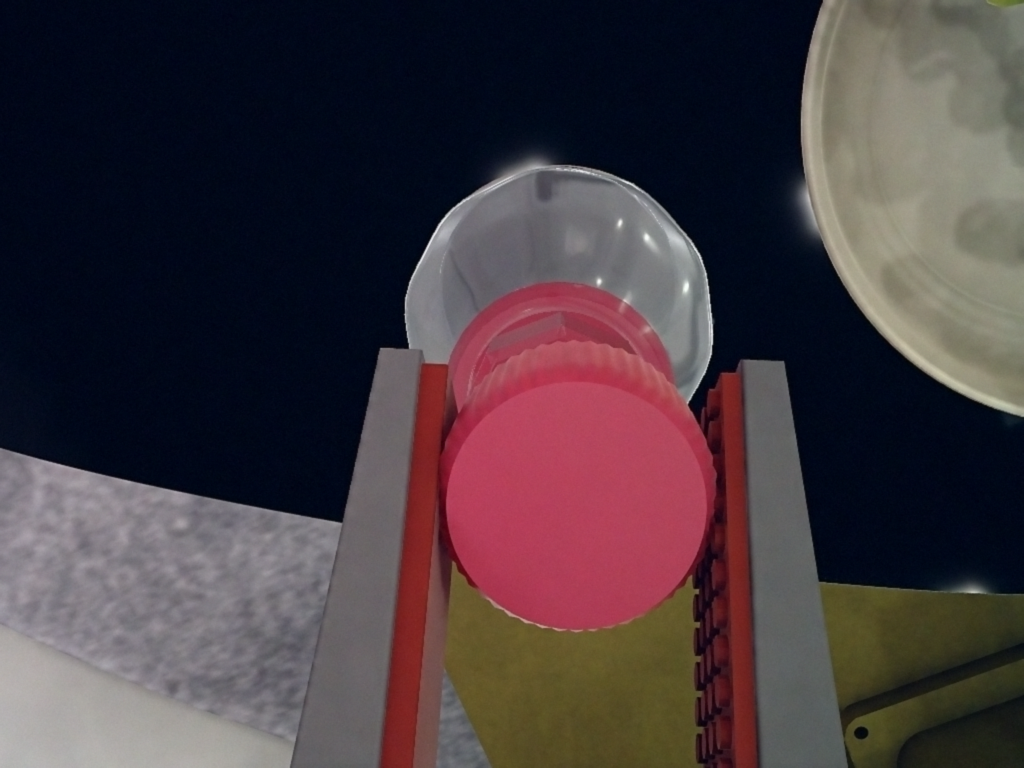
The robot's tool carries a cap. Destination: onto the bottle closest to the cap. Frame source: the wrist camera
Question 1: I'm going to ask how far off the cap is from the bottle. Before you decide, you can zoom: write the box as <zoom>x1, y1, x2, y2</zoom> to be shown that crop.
<zoom>410, 260, 810, 660</zoom>
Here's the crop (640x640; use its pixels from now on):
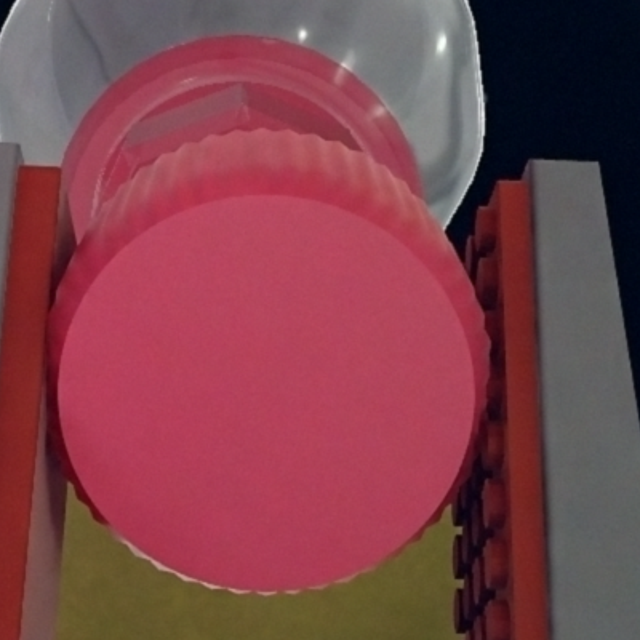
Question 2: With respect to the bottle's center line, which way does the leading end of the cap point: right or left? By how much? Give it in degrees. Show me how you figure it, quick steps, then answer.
Leading end at (263, 329)
10 mm back along its center line: (264, 370)
If it were straight, that would be at (266, 370)
The difference has a component of 1.8 px left
At about 14.62 px/mm, that's 1.8 / 14.62 = 0.1 mm
Its tail end leans asin(0.1 / 10) = 1° that way, so its leading end points right
Answer: Right, 1 deg
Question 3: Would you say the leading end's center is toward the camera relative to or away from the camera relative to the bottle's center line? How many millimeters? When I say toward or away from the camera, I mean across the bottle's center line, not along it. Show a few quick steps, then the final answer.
Leading end at (263, 329), bottle at (238, 268)
Gap along the axis ≈ 3.5 mm
Pushed straight on, it lands at (262, 316)
Its miss has a component of 48.7 px away from the camera
Scale that way ≈ 12.67 px/mm
Offset = 48.7 / 12.67 = 3.8 mm
Answer: Away, 3.8 mm
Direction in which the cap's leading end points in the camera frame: [0.06, -0.20, 0.98]
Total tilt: 1 deg
